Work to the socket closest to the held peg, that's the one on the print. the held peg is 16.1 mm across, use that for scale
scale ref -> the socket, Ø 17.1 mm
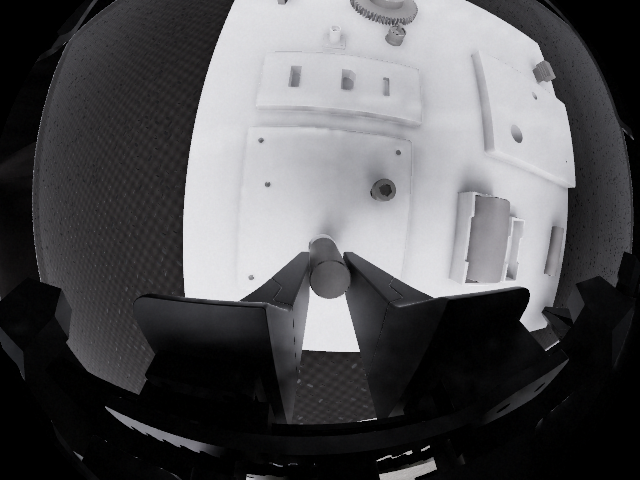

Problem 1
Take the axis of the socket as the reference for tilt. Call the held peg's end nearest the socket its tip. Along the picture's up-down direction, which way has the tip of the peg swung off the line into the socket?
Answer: Upward
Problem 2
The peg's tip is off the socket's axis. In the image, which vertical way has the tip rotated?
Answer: Up
